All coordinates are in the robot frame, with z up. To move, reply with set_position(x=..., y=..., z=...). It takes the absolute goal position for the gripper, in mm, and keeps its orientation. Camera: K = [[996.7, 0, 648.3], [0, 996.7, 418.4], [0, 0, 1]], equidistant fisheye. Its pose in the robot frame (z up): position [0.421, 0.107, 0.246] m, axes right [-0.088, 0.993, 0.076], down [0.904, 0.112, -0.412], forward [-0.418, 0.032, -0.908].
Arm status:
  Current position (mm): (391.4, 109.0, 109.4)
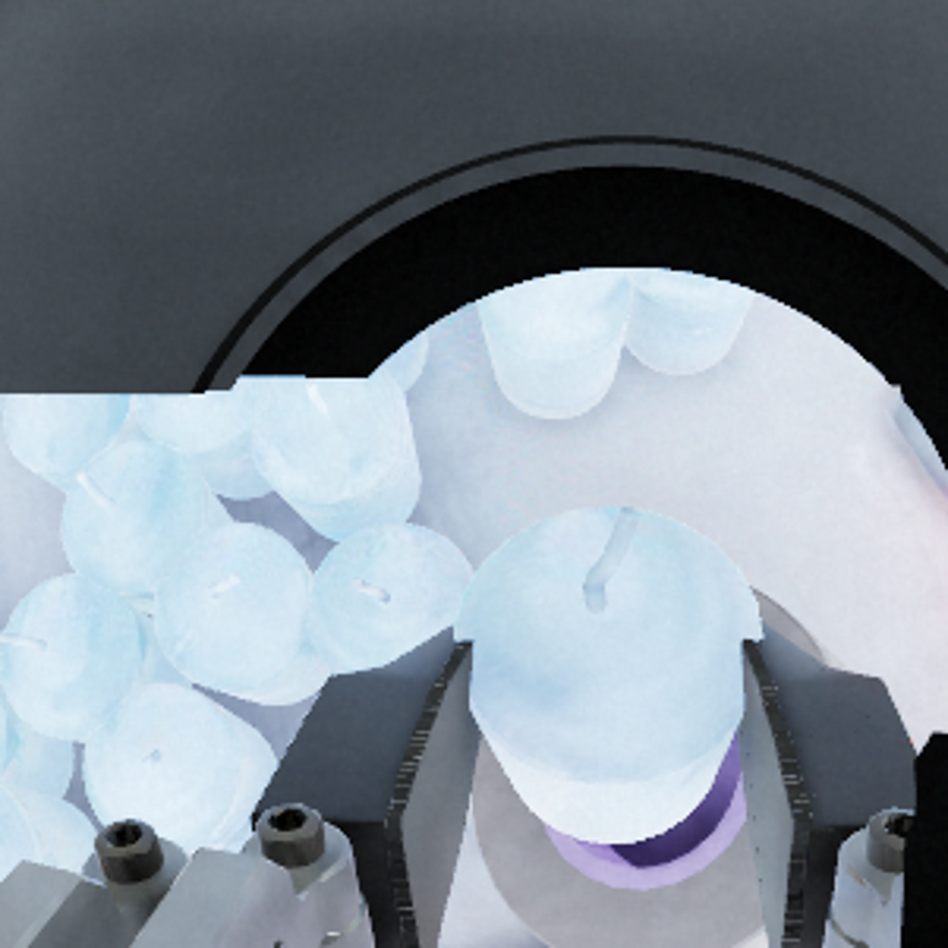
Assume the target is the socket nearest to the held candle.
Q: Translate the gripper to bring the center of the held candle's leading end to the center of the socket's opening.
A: set_position(x=393.0, y=114.7, z=97.1)

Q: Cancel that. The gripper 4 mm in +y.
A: set_position(x=391.4, y=113.0, z=109.4)
